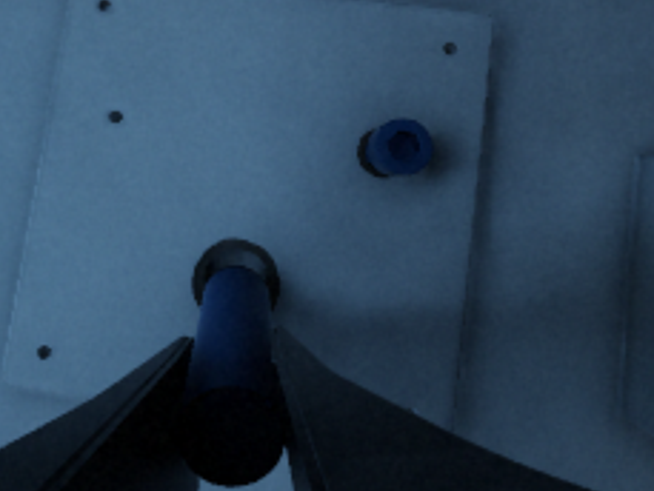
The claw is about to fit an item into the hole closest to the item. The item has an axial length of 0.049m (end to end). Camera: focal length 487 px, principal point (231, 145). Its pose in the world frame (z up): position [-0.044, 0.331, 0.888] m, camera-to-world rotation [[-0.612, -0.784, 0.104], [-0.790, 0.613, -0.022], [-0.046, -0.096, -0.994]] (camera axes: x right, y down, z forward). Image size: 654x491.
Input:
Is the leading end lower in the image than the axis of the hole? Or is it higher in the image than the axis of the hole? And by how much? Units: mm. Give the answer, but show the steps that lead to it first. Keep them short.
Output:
Leading end at (236, 295), hole at (236, 284)
Gap along the axis ≈ 2.2 mm
Pushed straight in, it lands at (236, 293)
Its miss has a component of 9.7 px toward the bottom of the picture
Scale that way ≈ 4.13 px/mm
Offset = 9.7 / 4.13 = 2.3 mm
So: lower, 2.3 mm

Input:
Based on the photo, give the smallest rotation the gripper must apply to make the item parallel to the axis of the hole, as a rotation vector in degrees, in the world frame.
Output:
[7, 10, 0]

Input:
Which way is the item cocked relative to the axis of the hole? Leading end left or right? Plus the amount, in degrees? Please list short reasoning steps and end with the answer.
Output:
Leading end at (236, 295)
30 mm back along its center line: (233, 365)
If it were straight, that would be at (230, 330)
The difference has a component of 2.9 px right
At about 5.5 px/mm, that's 2.9 / 5.5 = 0.5 mm
Its rear end leans asin(0.5 / 30) = 1° that way, so its leading end points left
So: left, 1 degree

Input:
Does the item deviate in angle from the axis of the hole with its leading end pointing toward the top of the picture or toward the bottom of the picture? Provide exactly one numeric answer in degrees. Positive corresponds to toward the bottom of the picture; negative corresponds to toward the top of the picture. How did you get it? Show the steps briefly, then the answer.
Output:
Leading end at (236, 295)
30 mm back along its center line: (233, 365)
If it were straight, that would be at (230, 330)
The difference has a component of 35.4 px toward the bottom of the picture
At about 5.7 px/mm, that's 35.4 / 5.7 = 6.2 mm
Its rear end leans asin(6.2 / 30) = 12° that way, so its leading end points toward the top of the picture
So: -12

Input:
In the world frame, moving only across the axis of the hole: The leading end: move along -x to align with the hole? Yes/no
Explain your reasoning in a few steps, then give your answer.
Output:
Move right ≈ -0.1 mm, along [-0.61, -0.79, 0.00]
Move toward the bottom of the picture ≈ -2.4 mm, along [-0.79, 0.61, 0.00]
x: -0.1 × -0.61 + -2.4 × -0.79 = 2.0 mm
So: no
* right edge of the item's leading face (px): (268, 295)
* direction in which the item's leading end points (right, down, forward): [0.03, -0.11, 0.99]
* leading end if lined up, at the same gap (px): (235, 285)
